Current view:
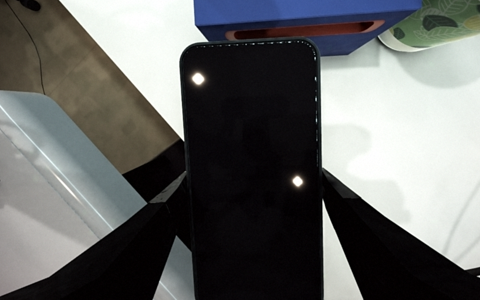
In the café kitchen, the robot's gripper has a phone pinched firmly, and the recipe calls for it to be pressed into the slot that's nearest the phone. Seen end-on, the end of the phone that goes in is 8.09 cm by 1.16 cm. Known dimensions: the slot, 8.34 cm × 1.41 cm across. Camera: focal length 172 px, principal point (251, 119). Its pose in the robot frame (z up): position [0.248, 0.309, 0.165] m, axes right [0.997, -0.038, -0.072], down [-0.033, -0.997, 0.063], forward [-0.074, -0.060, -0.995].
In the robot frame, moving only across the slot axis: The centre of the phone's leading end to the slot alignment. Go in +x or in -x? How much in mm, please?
32.1 mm +x
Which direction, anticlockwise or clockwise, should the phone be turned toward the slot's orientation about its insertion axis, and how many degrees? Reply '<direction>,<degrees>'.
anticlockwise,1.8
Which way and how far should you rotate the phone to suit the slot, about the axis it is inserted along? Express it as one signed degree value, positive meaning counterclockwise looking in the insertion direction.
+1.8°
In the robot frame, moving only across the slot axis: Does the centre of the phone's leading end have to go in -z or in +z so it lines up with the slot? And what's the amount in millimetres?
10.8 mm -z
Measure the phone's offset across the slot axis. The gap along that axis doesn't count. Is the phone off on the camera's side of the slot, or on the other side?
the camera's side
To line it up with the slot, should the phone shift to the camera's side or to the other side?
the other side
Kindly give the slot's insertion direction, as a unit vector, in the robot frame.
[0.00, 1.00, 0.00]
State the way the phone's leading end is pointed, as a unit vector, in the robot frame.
[0.00, 1.00, 0.00]
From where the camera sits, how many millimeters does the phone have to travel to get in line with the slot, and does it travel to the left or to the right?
31.2 mm, to the right
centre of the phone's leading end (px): (247, 41)
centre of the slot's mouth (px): (300, 31)
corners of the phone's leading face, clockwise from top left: (187, 41), (308, 33), (303, 41), (194, 47)
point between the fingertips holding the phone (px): (253, 178)
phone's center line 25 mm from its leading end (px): (249, 84)
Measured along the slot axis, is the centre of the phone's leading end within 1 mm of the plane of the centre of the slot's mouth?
no
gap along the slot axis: 7.6 mm
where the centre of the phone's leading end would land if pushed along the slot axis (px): (247, 27)
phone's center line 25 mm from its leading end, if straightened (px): (249, 84)
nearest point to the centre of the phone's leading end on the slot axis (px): (300, 44)
